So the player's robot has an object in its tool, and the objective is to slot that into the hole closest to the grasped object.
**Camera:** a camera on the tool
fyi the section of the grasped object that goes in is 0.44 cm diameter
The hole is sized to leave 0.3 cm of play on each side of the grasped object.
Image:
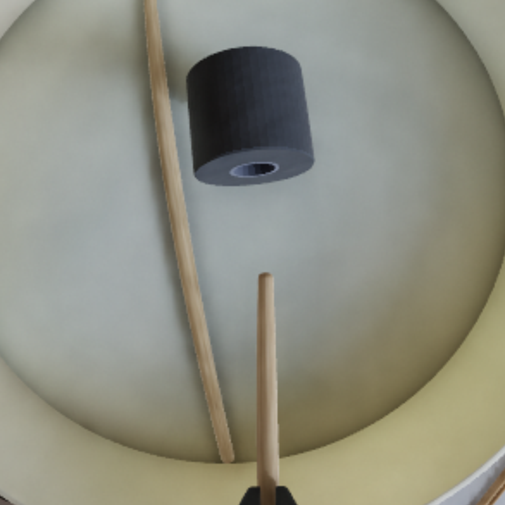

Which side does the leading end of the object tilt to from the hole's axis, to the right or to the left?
right
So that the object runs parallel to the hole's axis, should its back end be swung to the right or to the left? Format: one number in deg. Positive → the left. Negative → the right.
-6
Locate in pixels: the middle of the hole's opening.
[254, 169]
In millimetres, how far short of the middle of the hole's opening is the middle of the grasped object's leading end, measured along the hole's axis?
26.5 mm
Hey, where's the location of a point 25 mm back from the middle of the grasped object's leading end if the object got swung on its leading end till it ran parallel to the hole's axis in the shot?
[277, 373]
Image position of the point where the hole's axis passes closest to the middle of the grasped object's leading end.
[266, 272]
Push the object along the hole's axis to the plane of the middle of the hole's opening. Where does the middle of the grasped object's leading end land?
[253, 167]
